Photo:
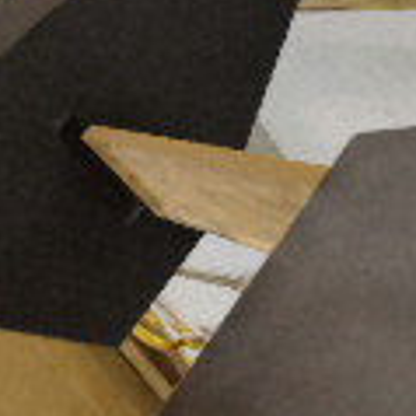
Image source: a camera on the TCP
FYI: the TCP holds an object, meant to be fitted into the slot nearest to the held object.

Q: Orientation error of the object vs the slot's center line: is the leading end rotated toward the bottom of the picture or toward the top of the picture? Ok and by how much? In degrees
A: 2 deg up

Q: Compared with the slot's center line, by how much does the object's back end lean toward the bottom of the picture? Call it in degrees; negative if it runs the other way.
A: 2

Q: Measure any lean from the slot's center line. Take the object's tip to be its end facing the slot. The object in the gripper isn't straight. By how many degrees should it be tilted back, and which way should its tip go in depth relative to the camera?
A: 10°, tip toward the camera

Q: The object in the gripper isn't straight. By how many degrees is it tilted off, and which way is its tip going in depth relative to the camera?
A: 10°, tip away from the camera

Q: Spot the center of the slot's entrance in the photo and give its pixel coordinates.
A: (98, 169)

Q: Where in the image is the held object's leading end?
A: (124, 170)

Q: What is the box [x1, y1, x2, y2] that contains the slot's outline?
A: [56, 113, 138, 223]

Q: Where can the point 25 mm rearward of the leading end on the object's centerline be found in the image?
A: (190, 188)

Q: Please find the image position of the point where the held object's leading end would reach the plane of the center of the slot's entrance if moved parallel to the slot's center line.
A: (106, 167)

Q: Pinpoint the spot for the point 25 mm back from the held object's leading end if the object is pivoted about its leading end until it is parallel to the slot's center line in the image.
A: (212, 188)
